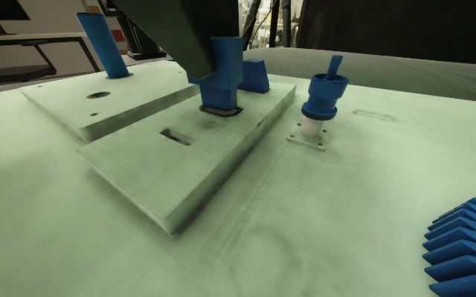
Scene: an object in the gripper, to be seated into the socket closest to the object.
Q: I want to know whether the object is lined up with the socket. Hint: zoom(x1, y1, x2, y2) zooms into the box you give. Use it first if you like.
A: zoom(150, 0, 300, 150)
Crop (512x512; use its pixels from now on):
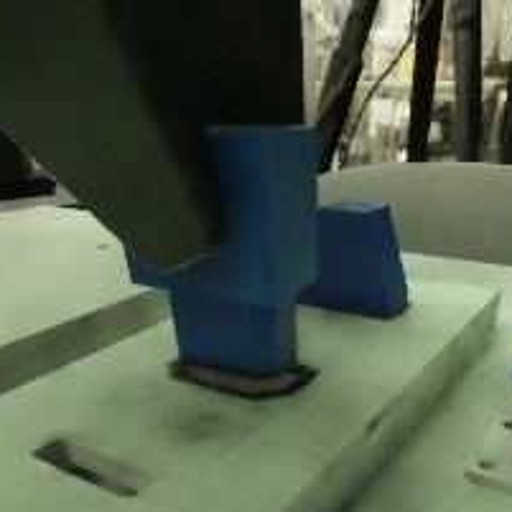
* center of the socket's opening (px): [237, 371]
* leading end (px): [233, 361]
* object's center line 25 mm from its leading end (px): [209, 147]
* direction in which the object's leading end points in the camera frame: [0.02, 0.76, 0.65]
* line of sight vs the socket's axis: 65.3 deg
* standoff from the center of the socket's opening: 3.8 mm
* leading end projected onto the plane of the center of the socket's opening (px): [236, 385]
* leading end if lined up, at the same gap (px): [234, 348]
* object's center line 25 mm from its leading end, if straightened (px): [211, 147]

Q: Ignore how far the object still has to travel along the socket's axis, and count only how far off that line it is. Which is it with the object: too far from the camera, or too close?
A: Too close to the camera, 4.6 mm.

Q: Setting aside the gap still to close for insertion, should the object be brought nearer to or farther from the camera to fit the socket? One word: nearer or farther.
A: farther

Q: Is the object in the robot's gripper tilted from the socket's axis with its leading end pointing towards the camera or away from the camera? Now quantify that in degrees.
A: away, 0.5 deg
